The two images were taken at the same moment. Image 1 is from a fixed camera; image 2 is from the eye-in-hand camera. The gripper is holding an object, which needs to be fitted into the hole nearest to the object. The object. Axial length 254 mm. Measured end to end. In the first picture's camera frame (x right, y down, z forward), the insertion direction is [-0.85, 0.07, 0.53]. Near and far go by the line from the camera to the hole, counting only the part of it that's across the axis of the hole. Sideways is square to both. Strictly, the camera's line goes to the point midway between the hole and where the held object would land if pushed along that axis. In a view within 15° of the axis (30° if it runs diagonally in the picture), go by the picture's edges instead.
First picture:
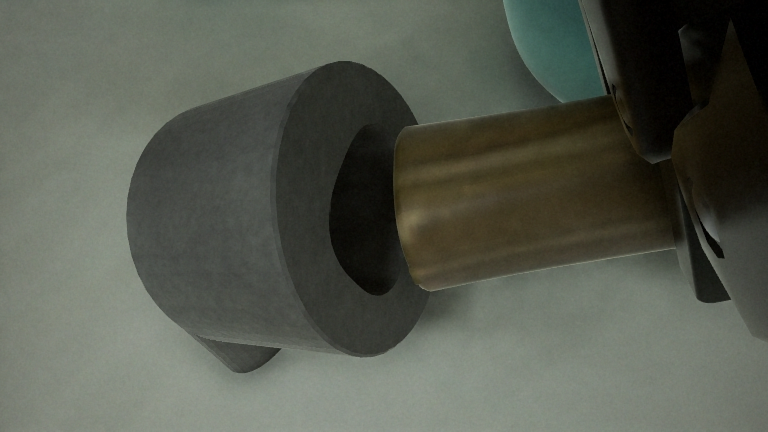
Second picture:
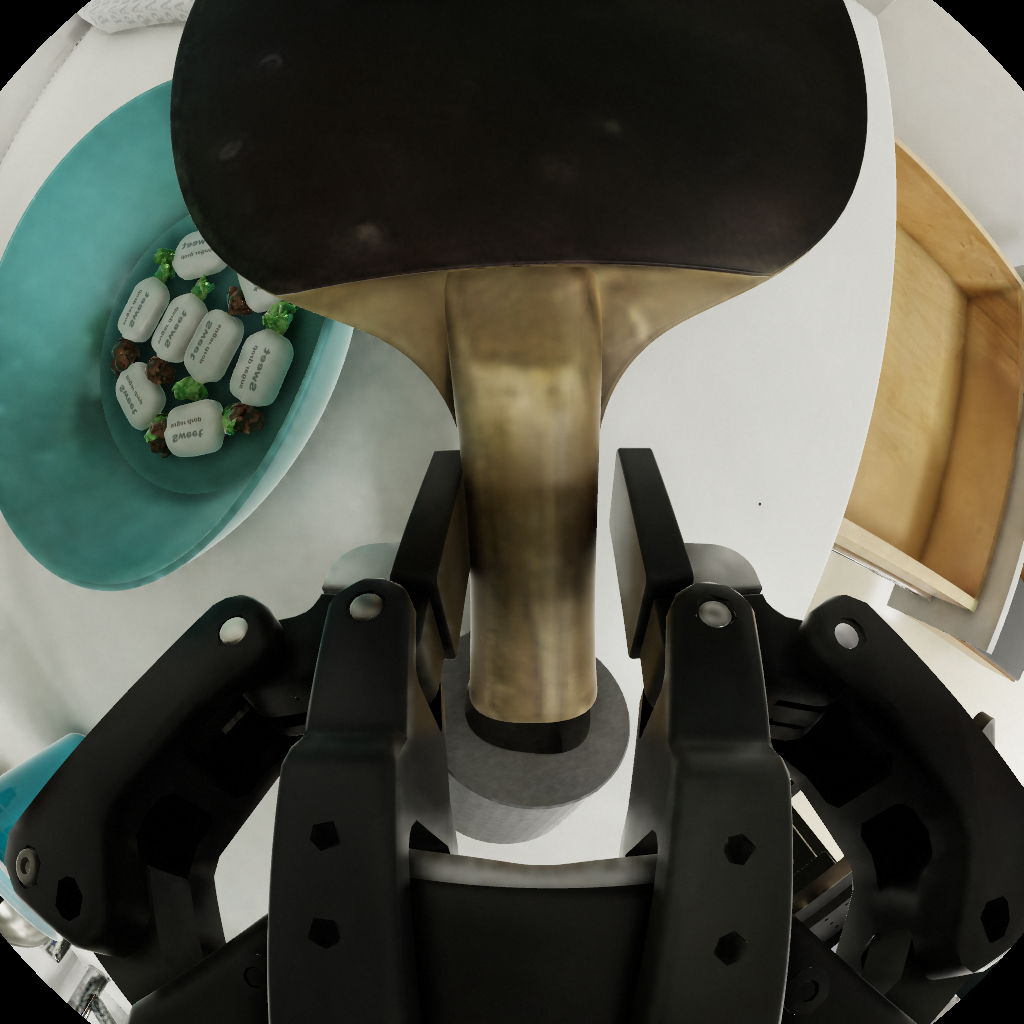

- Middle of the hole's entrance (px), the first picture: (379, 207)
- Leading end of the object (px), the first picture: (409, 208)
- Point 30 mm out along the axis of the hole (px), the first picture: (523, 193)
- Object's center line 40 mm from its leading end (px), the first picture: (619, 171)
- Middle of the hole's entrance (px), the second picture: (529, 705)
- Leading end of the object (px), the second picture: (533, 689)
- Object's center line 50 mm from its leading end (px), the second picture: (530, 520)
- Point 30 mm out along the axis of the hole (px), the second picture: (560, 641)
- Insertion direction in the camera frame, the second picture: [-0.21, 0.79, 0.57]
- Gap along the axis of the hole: 6.1 mm
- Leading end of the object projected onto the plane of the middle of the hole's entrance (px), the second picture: (528, 700)
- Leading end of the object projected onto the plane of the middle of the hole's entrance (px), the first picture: (384, 210)
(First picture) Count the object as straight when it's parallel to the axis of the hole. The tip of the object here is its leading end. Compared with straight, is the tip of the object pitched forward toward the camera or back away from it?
The tip is pitched forward toward the camera.
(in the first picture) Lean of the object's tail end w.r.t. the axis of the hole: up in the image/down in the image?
Up
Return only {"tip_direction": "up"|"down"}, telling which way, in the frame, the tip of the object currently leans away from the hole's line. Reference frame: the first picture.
{"tip_direction": "down"}
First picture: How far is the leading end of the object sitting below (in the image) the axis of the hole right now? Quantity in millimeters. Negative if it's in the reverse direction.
0.8
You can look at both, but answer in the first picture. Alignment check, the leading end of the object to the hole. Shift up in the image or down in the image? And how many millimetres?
Up, 0.8 mm
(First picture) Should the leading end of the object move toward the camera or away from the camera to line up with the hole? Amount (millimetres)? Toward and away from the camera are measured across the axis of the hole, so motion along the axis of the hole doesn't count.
Toward, 1.6 mm
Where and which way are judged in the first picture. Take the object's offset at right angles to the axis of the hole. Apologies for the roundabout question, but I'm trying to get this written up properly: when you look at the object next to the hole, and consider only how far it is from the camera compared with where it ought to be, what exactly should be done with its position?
Move it closer to the camera
